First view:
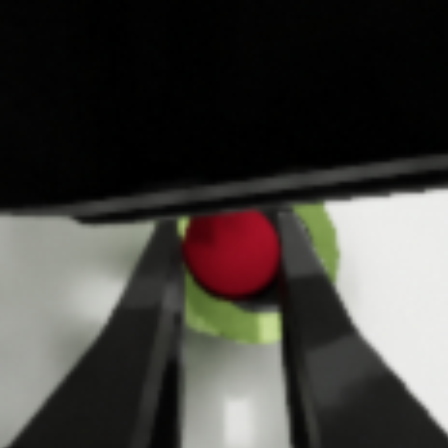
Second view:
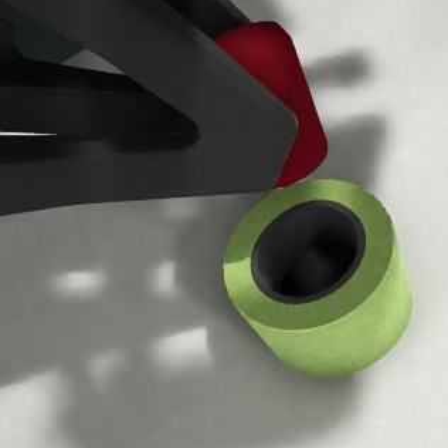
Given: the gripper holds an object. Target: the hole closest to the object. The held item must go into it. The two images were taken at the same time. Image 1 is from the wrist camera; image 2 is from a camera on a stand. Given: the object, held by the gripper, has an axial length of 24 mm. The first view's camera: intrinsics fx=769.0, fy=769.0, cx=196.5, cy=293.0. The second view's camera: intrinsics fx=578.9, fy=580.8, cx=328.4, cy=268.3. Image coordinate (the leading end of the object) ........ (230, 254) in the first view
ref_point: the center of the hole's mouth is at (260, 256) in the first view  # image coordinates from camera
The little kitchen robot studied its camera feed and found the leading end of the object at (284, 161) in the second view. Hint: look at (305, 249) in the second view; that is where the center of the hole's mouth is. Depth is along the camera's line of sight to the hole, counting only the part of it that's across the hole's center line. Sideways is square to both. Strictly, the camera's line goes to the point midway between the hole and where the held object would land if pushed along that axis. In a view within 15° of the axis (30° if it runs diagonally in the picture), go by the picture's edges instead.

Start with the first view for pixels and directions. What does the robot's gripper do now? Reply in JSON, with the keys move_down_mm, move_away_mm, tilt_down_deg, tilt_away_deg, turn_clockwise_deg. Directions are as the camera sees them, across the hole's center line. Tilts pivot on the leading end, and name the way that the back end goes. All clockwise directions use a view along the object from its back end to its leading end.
{"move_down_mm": 0.8, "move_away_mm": 11.1, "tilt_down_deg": 0, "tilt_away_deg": 14, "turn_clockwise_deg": 0}
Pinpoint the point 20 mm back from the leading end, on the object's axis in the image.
(239, 252)
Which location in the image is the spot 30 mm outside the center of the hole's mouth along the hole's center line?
(322, 253)
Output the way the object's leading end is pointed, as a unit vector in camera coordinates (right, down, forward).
[-0.02, -0.04, 1.00]
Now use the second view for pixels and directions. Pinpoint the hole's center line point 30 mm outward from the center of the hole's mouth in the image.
(252, 148)
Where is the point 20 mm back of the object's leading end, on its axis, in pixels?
(247, 63)
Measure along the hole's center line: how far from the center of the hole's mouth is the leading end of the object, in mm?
14.3 mm
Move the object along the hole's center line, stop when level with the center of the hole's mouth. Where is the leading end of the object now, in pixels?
(305, 205)
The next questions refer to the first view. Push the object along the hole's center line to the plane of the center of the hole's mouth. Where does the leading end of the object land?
(208, 255)
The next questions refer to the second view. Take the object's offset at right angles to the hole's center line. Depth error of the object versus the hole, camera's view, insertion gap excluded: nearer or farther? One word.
farther
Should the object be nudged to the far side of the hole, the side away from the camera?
No
